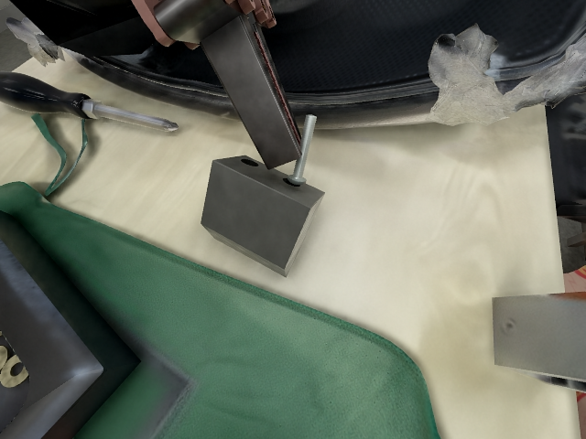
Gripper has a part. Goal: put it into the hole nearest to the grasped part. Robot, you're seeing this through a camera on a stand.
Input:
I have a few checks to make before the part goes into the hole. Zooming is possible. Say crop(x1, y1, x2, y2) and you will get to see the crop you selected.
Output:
crop(260, 110, 370, 220)
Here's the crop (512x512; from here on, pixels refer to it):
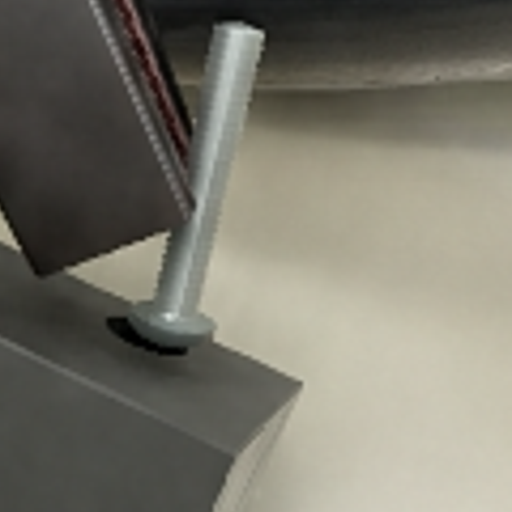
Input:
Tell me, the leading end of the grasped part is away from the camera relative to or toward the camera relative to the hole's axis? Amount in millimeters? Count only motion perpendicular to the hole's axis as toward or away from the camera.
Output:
Toward, 9 mm
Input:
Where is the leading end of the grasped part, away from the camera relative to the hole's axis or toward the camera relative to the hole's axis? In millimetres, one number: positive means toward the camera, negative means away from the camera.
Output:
9
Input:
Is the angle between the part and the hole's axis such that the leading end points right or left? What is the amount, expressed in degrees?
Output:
Right, 7°
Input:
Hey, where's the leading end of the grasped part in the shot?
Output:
[167, 341]
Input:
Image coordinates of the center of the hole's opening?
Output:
[146, 335]
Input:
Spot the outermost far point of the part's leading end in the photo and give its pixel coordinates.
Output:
[171, 329]
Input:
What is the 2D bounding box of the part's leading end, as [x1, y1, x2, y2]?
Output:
[129, 326, 205, 356]
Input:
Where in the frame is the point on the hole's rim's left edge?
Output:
[105, 319]
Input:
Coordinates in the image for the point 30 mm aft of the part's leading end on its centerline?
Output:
[224, 97]
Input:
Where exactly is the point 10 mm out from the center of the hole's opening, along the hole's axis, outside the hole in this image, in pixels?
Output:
[172, 267]
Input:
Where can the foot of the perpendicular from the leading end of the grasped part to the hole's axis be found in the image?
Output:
[154, 315]
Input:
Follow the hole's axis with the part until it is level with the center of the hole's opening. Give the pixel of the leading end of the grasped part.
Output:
[159, 362]
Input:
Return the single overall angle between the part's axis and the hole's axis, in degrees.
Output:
7°
